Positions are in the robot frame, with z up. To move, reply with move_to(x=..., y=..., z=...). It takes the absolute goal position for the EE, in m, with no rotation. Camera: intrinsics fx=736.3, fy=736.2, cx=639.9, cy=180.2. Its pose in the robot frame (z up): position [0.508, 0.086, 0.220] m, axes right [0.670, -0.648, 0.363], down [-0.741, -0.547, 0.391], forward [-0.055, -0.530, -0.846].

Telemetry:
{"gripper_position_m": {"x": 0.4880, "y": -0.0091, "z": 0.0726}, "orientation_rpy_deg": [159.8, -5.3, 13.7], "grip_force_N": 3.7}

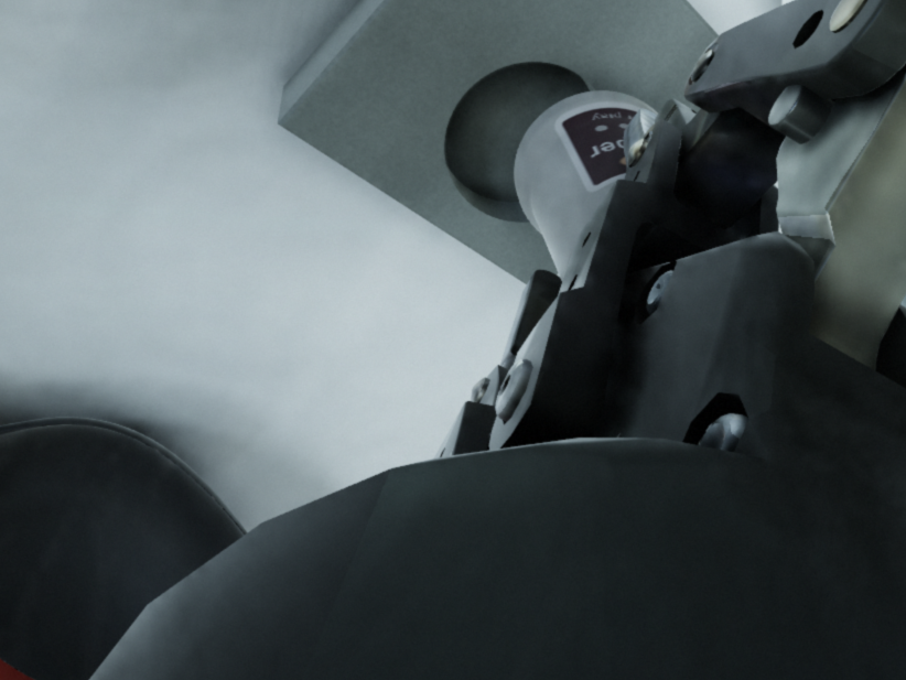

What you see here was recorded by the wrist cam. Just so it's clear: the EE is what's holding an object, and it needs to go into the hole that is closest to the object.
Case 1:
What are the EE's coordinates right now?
{"x": 0.4880, "y": -0.0091, "z": 0.0726}
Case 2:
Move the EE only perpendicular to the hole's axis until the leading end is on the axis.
move_to(x=0.4805, y=0.0055, z=0.0726)
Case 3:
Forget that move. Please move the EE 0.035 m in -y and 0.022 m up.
move_to(x=0.4880, y=-0.0441, z=0.0946)
